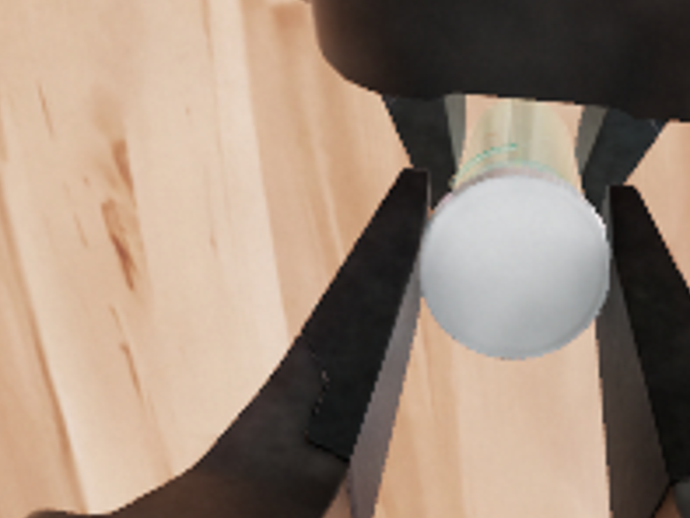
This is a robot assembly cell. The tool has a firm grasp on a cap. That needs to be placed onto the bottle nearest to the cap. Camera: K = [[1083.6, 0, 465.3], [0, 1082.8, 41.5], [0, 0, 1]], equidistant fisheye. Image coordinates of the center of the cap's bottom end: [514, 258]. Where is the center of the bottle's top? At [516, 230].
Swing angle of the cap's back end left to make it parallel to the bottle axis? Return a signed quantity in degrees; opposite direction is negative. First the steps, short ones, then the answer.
Leading end at [514, 258]
10 mm back along its center line: [515, 277]
If it were straight, that would be at [514, 281]
The difference has a component of 1.5 px right
At about 7.66 px/mm, that's 1.5 / 7.66 = 0.2 mm
Its back end leans asin(0.2 / 10) = 1° that way, so its leading end points left
Answer: +1
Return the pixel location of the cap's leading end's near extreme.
[514, 165]
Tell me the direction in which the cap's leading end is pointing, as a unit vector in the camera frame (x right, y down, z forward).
[0.03, -0.06, 1.00]
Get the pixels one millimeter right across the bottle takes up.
6.4
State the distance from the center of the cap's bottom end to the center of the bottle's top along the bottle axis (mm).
19.4 mm
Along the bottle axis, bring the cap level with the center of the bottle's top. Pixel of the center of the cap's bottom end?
[514, 220]
